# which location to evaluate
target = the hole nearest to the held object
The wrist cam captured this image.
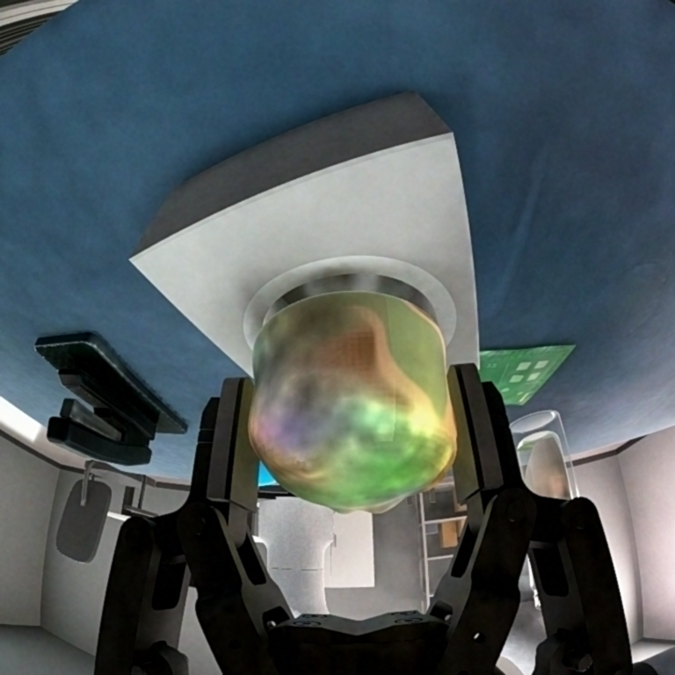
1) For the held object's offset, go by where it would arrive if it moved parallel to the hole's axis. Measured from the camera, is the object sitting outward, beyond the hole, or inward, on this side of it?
Inward

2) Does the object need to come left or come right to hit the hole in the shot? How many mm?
Right, 1 mm

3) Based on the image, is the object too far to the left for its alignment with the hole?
Yes

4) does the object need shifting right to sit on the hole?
yes
